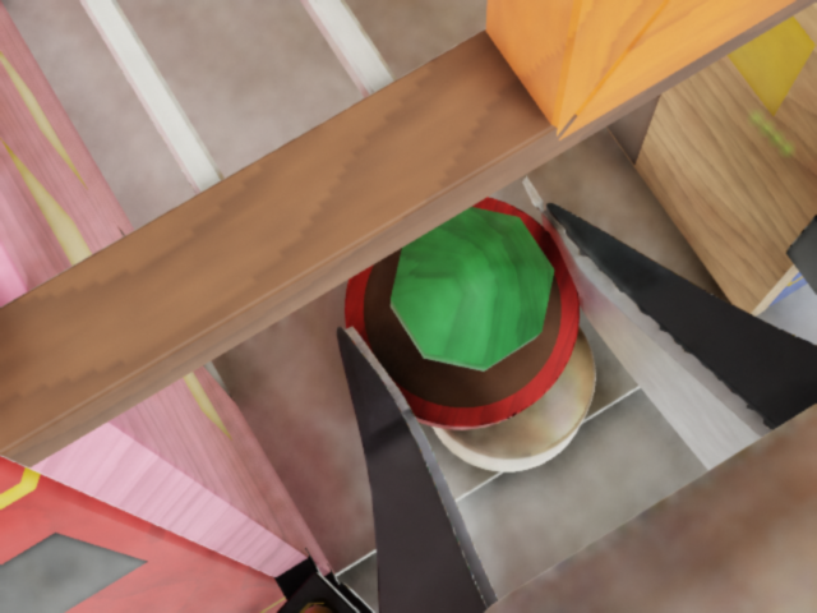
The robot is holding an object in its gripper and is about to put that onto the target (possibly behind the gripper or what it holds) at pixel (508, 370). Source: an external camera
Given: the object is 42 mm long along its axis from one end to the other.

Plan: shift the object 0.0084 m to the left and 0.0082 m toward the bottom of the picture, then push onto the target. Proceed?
Not yet. That move goes the wrong way. Swing the object's back end 3 degrees to the left and 7 degrees toward the top of the picture, pivoting on its leading end. Move the object 0.0084 m to the right and 0.0082 m toward the bottom of the picture. Then slide it straight on.
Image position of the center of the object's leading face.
(458, 317)
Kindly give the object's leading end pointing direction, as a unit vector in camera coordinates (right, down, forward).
[-0.02, 0.15, 0.99]
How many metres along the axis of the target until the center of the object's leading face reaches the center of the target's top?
Can't tell exactly when looking along the axis: probably 0.0000 to 0.0210 m. A side view would help.
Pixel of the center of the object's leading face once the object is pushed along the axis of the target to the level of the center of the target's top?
(458, 324)
